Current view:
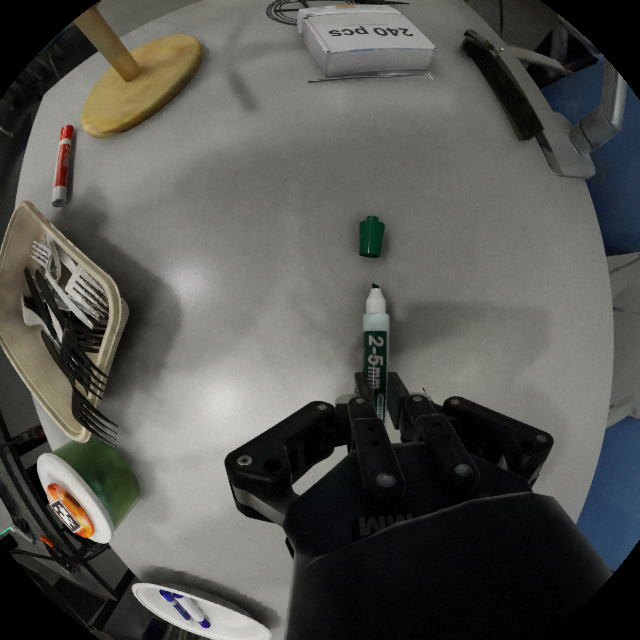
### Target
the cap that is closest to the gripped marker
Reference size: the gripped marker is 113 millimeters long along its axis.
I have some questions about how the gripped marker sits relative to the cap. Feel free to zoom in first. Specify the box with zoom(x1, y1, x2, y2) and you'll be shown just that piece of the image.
zoom(340, 240, 440, 340)
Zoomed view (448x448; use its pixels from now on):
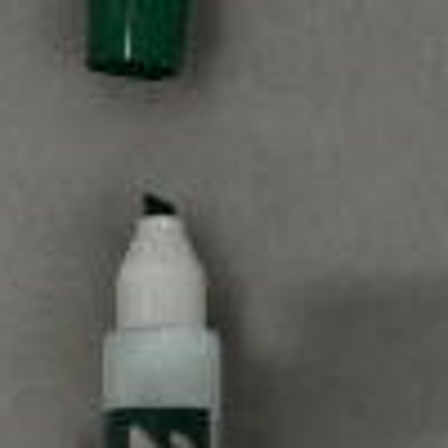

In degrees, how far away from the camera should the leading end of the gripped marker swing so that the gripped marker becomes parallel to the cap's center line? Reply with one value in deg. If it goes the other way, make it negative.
-10

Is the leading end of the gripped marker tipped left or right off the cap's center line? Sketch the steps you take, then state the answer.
Leading end at (153, 192)
30 mm back along its center line: (155, 389)
If it were straight, that would be at (134, 389)
The difference has a component of 20.1 px right
At about 6.66 px/mm, that's 20.1 / 6.66 = 3.0 mm
Its back end leans asin(3.0 / 30) = 6° that way, so its leading end points left
=> left
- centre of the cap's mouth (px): (134, 70)
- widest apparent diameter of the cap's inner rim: 86 px
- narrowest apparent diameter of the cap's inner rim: 17 px
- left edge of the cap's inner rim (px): (91, 66)
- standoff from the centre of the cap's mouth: 19.0 mm
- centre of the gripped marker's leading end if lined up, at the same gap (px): (124, 190)
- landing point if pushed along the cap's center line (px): (163, 69)
